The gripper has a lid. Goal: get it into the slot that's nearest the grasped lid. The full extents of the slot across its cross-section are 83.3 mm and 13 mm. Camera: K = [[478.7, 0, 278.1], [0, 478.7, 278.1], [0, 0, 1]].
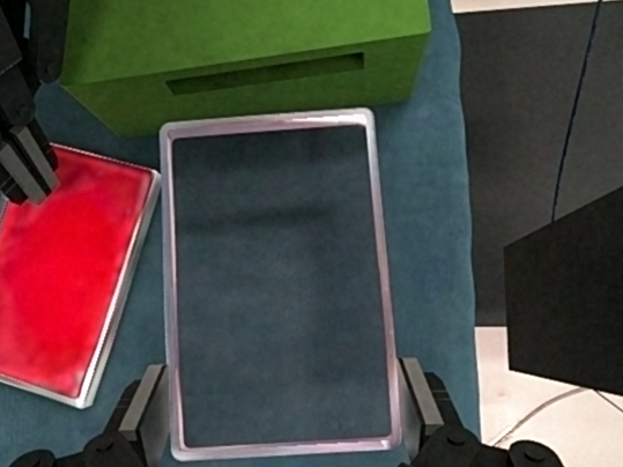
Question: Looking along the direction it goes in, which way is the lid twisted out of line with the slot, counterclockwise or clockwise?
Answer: It's twisted 4° clockwise out of line.
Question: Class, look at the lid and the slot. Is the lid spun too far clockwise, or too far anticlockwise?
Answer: clockwise
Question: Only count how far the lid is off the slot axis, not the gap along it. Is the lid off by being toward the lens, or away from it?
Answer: Toward the lens, 10.0 mm.
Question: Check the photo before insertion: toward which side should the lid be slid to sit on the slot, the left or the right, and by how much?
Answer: The right, 0.9 mm
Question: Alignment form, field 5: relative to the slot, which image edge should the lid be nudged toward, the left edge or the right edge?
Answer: Right edge
